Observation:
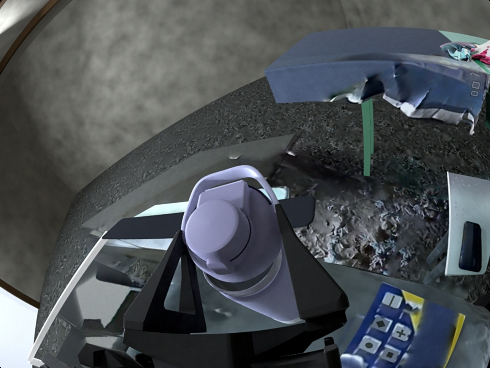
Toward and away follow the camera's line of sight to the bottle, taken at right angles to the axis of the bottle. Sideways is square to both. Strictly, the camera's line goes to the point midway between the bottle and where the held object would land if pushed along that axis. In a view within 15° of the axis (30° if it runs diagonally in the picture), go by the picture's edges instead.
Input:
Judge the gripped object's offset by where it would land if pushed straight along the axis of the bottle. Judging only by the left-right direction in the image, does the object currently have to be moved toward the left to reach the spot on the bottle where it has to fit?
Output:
Yes
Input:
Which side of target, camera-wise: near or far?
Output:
Far.
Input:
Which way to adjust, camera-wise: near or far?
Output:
Near.
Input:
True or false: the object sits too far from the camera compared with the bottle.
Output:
True
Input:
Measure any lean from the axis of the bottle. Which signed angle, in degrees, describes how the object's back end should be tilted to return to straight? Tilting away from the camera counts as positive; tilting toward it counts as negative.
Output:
+5.3°
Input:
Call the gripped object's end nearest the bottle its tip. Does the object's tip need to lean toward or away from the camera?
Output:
It needs to lean toward the camera.
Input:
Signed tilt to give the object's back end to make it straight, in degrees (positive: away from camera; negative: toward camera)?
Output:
+5.3°
